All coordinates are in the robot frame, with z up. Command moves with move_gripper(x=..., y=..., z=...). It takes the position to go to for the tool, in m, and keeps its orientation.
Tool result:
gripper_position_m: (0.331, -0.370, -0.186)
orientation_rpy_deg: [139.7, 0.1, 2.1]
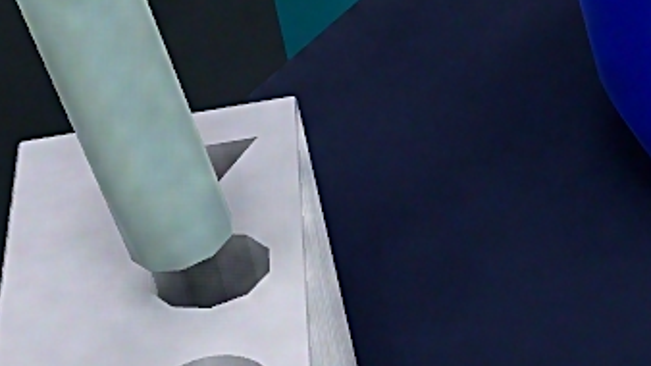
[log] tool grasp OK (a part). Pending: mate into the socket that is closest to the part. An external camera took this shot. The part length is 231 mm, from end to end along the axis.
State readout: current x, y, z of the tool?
(0.331, -0.370, -0.186)

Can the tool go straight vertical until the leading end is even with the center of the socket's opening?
move_gripper(x=0.331, y=-0.370, z=-0.193)
